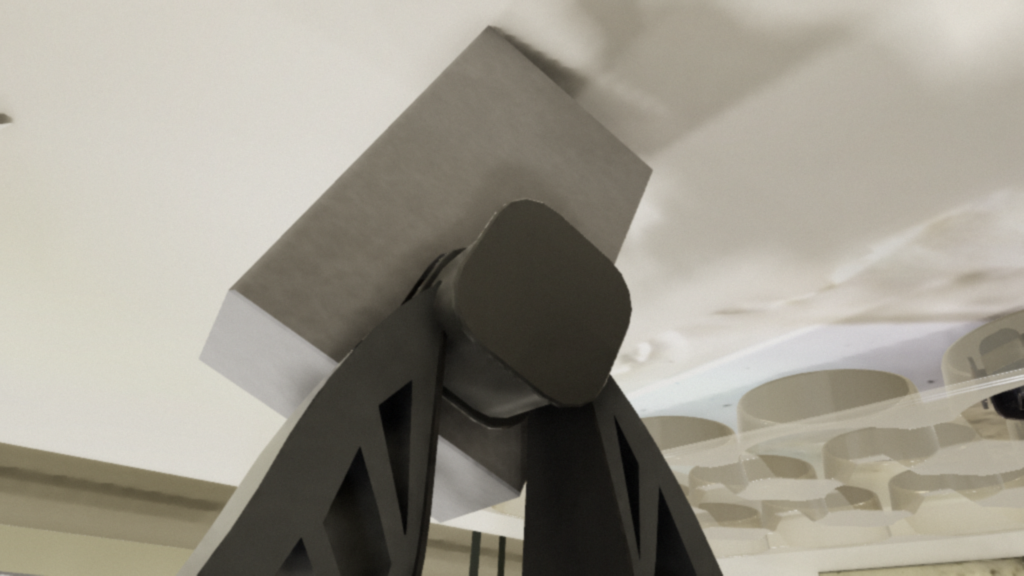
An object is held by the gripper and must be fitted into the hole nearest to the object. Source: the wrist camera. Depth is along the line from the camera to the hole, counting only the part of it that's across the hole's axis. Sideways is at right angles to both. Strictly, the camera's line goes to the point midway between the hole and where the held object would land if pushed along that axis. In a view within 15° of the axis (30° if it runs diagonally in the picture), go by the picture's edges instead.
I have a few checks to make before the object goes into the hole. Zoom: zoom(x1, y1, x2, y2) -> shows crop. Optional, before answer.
zoom(250, 96, 730, 576)
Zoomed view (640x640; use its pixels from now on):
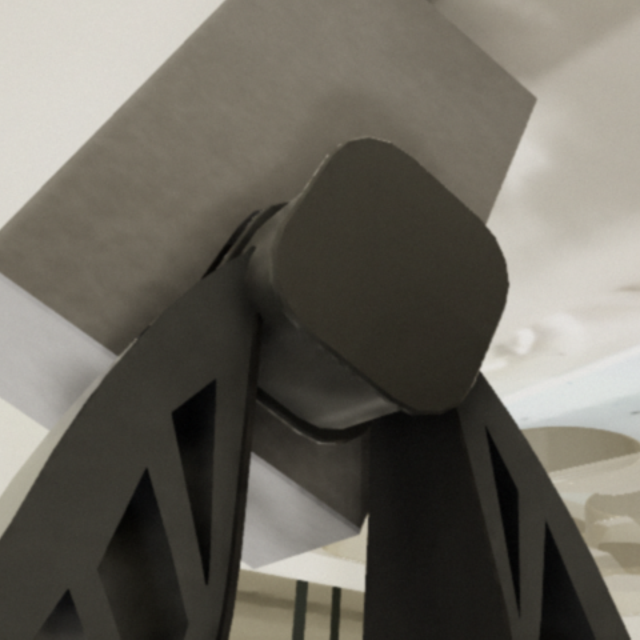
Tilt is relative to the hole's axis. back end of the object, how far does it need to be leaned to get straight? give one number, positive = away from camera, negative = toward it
+4°
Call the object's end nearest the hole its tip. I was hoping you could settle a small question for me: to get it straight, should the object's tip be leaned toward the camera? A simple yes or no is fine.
Yes
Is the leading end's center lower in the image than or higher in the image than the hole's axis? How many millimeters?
lower, 1.4 mm
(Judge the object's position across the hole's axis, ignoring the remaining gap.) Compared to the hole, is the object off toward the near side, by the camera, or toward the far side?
Toward the near side, 11.0 mm.
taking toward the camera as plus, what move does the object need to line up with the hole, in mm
-11.0 mm
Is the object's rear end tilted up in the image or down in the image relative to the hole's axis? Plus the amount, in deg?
down, 4°
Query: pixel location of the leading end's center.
(307, 321)
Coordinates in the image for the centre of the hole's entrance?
(302, 312)
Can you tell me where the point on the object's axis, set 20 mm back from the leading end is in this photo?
(397, 271)
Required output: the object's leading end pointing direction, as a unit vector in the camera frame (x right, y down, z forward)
[-0.53, 0.33, 0.78]
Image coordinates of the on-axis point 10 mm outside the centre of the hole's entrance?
(336, 286)
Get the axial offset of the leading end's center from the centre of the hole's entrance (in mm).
14.2 mm
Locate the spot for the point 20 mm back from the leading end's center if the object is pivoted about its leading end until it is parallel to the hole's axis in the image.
(396, 254)
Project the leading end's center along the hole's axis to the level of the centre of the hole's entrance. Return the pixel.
(258, 358)
